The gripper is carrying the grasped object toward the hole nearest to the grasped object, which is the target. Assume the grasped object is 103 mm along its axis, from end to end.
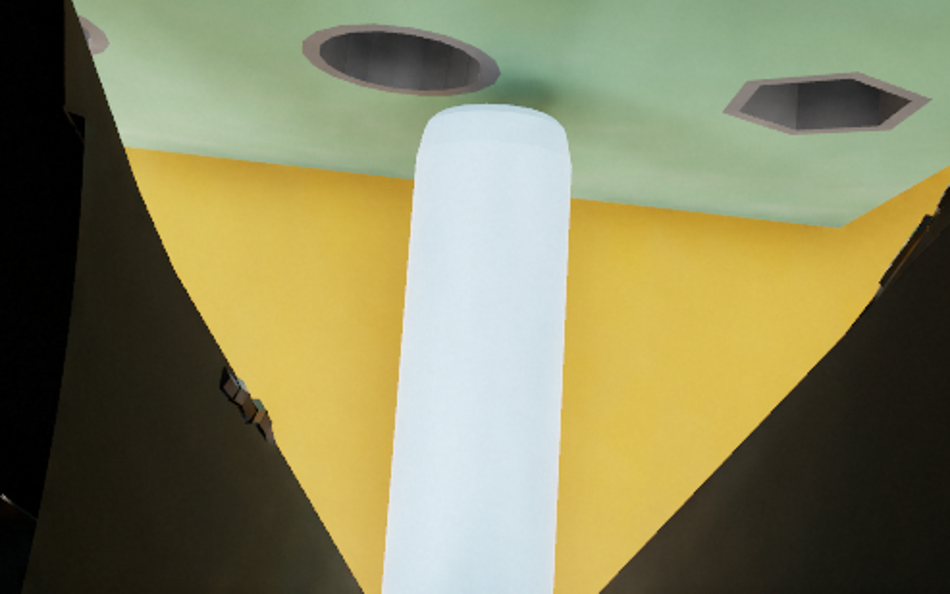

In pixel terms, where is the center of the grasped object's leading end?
(495,122)
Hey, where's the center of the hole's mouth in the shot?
(400,63)
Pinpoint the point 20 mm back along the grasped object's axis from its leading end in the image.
(481,350)
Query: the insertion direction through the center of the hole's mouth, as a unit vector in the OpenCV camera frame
[0.14, -0.97, 0.21]
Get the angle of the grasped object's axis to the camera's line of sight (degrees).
73
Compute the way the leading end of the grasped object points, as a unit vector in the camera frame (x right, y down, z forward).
[0.08, -0.97, 0.21]
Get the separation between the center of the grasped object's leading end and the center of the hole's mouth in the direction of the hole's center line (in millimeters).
3.7
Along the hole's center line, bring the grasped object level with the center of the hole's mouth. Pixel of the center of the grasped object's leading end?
(500,83)
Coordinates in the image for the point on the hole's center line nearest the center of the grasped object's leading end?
(394,102)
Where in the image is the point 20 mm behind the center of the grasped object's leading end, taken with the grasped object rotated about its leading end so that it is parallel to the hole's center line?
(469,348)
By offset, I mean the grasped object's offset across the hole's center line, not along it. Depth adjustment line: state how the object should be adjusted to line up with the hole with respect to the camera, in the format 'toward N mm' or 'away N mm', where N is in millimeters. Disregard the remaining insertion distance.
toward 2.0 mm
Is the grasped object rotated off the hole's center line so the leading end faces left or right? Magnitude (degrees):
3 degrees left
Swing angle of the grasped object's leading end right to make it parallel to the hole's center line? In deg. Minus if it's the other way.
3
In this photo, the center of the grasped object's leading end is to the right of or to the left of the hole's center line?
Right
